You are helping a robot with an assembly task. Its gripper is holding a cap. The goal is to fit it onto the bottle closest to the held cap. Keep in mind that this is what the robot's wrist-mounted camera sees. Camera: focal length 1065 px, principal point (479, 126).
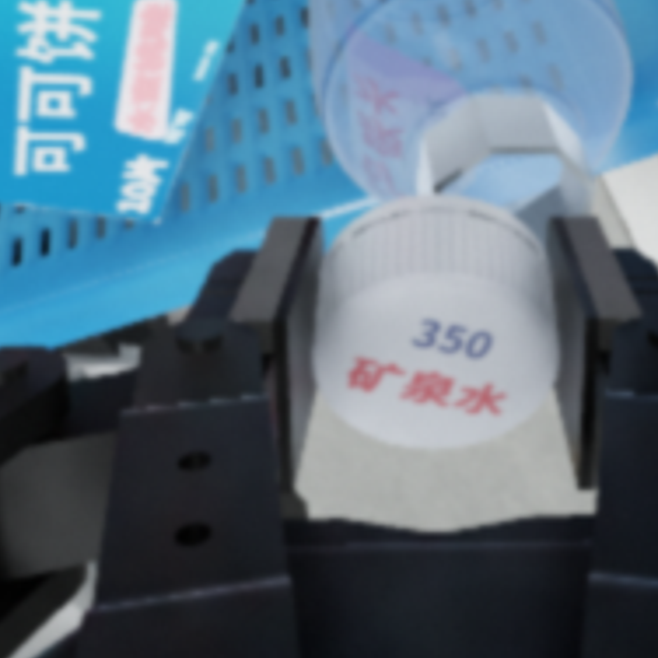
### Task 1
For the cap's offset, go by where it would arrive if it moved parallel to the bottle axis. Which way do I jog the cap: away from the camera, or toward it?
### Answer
away

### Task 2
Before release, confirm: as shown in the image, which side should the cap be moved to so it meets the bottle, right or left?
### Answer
Right

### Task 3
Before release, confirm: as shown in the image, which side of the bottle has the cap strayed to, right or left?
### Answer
Left

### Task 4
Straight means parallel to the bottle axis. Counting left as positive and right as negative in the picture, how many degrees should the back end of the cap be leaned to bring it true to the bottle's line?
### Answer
-6.7°

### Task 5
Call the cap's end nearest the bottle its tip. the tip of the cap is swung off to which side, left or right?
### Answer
right

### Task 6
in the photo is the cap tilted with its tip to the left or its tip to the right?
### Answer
right

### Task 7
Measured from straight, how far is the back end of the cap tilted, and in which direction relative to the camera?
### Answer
3.3°, toward the camera

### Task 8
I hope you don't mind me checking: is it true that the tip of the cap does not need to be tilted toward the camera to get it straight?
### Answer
No

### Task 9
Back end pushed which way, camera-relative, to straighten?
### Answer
Away from the camera.
